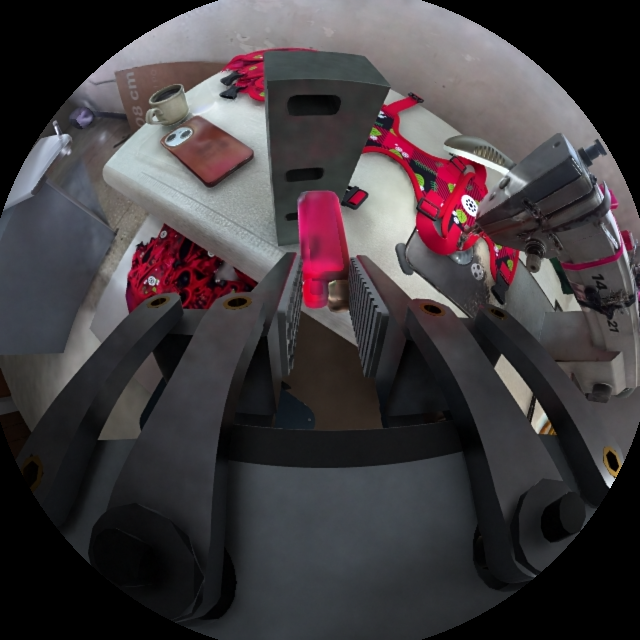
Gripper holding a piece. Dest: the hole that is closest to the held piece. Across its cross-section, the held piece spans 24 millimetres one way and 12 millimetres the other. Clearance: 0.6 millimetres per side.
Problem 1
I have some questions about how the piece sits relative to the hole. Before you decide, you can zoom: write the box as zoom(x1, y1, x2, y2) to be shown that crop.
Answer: zoom(190, 110, 420, 340)
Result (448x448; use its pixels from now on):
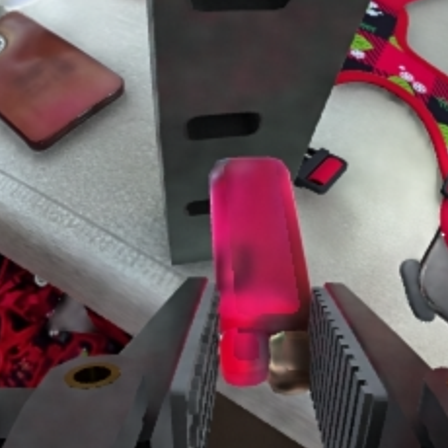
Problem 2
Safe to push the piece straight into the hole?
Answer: Not yet. Tilt the piece's back end 4.3 degrees right and 14.3 degrees away from the camera, pivoting on its leading end. Roll it 2.5 degrees clockwise, as seen from its back end. Shift the piece 4.6 mm left and 2.6 mm away from the camera. Then slide it straight in.
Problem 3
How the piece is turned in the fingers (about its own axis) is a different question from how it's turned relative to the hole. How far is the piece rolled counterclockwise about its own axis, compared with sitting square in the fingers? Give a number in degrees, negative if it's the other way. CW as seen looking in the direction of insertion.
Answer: -1.2
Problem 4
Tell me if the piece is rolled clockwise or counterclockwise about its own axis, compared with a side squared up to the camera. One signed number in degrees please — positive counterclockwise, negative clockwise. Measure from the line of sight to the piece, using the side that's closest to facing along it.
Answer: -7.7
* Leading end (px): (247, 166)
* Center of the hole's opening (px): (223, 126)
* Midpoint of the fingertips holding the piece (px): (264, 331)
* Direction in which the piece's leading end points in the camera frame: [-0.09, -0.95, 0.29]
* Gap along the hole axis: 20.9 mm
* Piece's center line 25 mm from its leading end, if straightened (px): (263, 235)
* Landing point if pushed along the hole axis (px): (235, 118)
